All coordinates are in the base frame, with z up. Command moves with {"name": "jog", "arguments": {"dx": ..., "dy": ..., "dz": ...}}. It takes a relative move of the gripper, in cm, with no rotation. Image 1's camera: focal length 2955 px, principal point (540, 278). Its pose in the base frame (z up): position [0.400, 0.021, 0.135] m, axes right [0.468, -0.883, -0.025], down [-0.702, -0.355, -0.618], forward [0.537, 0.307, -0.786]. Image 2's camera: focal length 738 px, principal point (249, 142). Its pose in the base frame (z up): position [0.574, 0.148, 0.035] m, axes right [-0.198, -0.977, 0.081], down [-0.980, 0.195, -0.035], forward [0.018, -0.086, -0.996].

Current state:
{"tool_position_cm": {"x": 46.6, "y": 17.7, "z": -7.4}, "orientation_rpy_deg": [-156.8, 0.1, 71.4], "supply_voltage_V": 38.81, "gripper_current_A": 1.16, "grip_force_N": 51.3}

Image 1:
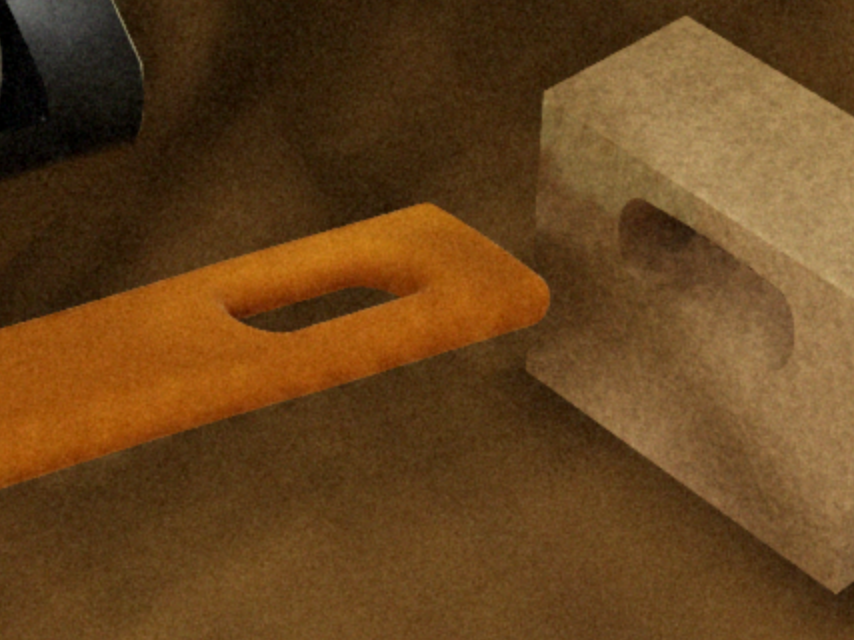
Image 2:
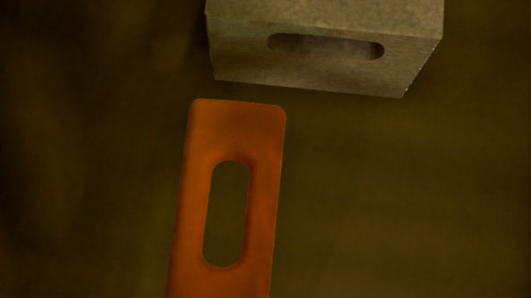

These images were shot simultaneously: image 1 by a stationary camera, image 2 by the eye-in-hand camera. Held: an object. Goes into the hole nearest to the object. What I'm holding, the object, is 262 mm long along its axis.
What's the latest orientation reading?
[-156.8, 0.1, 71.4]
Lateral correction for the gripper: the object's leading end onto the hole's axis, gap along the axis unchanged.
{"name": "jog", "arguments": {"dx": -0.6, "dy": -1.8, "dz": 0.1}}
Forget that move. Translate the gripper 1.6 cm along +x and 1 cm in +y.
{"name": "jog", "arguments": {"dx": 1.6, "dy": 1.0, "dz": 0.0}}
